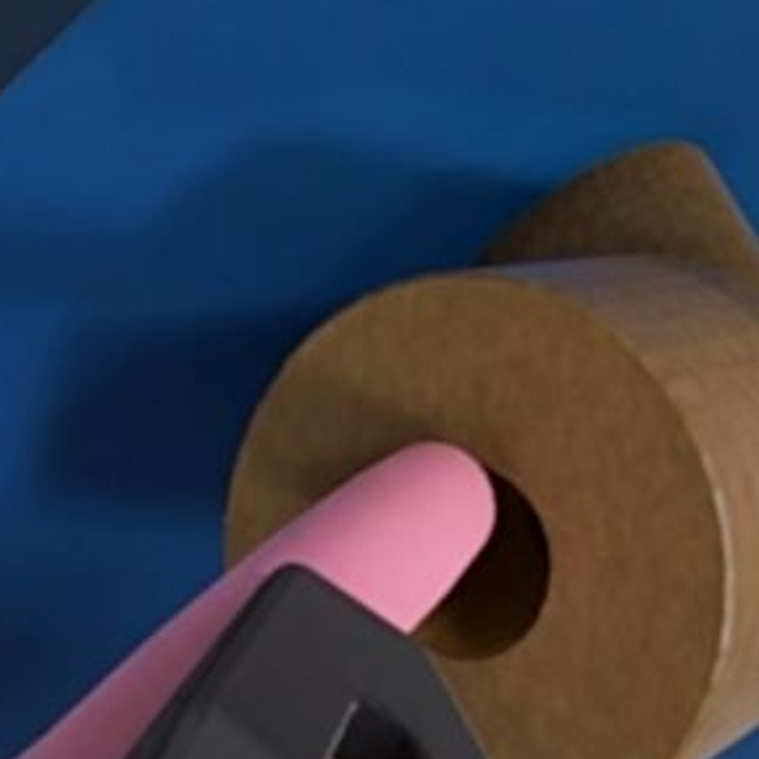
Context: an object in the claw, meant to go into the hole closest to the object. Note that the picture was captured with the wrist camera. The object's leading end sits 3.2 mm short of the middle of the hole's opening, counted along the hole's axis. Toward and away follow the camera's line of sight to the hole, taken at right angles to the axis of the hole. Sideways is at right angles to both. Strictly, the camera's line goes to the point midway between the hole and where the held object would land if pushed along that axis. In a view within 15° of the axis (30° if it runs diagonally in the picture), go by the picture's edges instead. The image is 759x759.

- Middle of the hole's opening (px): [463, 561]
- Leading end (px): [440, 499]
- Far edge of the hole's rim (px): [382, 587]
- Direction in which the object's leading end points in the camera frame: [0.27, -0.02, 0.96]
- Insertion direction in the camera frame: [0.40, 0.12, 0.91]
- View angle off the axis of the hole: 28 deg
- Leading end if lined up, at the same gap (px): [448, 566]
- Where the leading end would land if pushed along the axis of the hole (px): [455, 495]

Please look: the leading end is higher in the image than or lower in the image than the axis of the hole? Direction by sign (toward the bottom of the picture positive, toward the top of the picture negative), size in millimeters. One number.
-6

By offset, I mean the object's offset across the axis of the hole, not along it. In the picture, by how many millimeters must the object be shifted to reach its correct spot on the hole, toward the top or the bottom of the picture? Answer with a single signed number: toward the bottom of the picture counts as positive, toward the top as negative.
+6 mm

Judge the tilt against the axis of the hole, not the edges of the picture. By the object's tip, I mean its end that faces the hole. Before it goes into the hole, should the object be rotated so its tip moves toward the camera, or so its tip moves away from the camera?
It should be rotated so its tip moves toward the camera.

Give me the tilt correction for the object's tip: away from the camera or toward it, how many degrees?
Toward the camera, 4°

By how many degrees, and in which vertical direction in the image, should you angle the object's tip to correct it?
10° down

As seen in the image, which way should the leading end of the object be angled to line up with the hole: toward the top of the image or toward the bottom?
bottom
